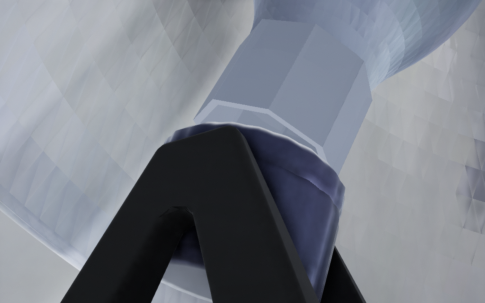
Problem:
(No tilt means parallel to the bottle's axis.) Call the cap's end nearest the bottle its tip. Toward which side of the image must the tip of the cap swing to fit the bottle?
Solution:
Right
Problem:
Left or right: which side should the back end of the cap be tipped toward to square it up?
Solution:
Left
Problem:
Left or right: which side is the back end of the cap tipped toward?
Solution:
Right
